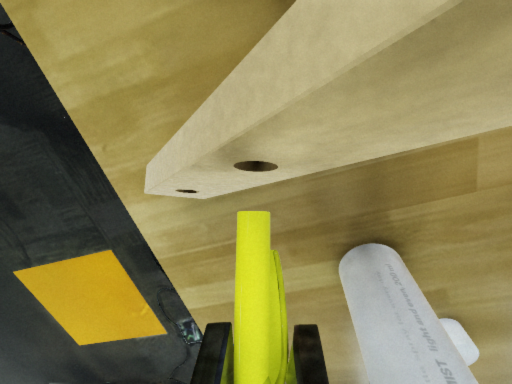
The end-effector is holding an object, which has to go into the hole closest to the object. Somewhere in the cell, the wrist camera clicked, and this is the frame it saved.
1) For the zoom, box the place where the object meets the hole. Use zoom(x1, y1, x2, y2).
zoom(140, 110, 400, 370)
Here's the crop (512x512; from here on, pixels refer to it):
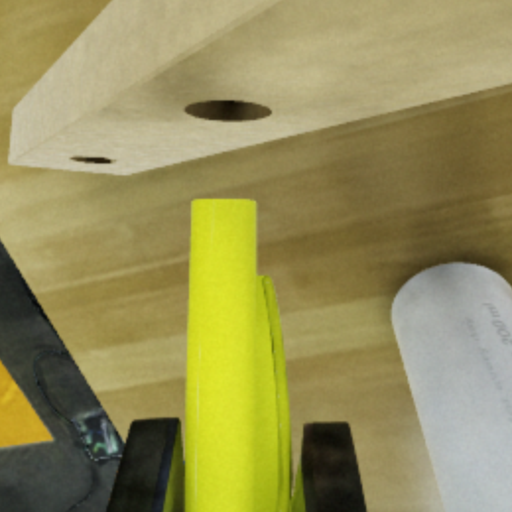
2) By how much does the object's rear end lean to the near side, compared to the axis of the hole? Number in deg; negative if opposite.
-0.8
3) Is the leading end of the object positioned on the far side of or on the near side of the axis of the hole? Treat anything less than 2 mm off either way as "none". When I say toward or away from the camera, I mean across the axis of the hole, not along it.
Far side
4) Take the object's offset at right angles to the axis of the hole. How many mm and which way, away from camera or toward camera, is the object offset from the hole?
4.8 mm away from the camera.
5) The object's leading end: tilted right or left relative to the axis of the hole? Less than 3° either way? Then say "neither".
neither
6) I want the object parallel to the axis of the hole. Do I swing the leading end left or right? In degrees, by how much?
Right, 1.4°
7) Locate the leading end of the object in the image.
(224, 200)
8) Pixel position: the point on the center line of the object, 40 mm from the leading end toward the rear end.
(222, 458)
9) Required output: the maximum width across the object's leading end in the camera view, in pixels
65 px
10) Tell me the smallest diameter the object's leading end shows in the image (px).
4 px
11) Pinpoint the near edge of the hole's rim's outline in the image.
(228, 100)
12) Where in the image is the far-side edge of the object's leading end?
(224, 202)
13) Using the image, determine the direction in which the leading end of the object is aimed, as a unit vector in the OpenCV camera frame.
[0.00, -0.99, 0.13]
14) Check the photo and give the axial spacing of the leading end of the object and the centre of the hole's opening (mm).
13.8 mm
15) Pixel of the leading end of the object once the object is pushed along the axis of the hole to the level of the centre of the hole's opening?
(226, 118)
